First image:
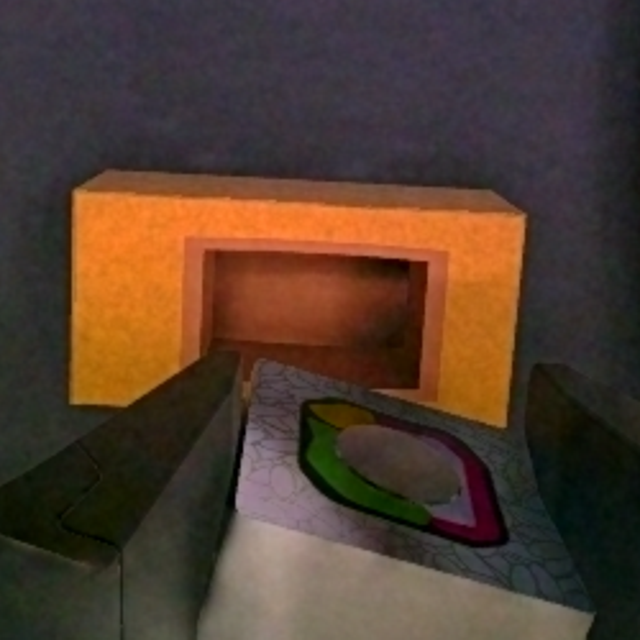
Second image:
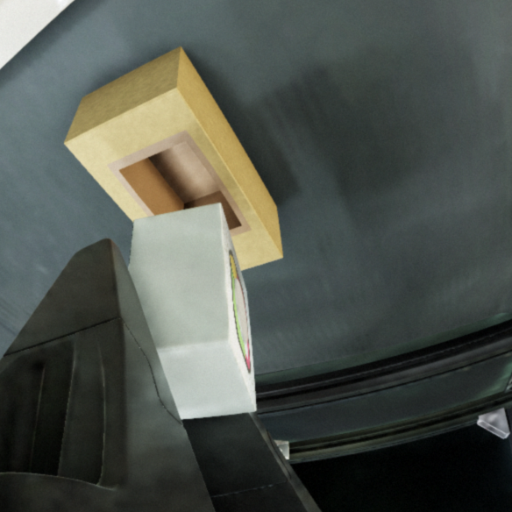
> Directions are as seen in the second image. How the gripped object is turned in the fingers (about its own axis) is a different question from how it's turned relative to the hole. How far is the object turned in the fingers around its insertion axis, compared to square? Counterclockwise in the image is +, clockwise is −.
-15°
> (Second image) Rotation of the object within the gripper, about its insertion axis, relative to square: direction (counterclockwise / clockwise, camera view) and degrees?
clockwise, 15°
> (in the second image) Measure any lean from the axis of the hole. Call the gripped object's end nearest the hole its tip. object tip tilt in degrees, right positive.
-3
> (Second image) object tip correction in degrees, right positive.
3
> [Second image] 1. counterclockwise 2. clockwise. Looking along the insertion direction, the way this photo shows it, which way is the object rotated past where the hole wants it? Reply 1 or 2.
2
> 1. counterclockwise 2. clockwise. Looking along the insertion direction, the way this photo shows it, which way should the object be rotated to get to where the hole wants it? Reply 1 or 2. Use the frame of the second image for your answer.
1
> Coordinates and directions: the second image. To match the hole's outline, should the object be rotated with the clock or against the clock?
against
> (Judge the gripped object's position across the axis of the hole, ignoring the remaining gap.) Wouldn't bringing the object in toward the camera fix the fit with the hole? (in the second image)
No
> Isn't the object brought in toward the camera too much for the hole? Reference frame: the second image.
Yes
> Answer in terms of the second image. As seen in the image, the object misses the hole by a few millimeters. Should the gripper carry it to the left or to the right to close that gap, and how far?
To the left, 4.6 mm
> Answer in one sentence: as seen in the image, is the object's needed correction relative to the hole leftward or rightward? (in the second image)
Its needed correction is leftward.
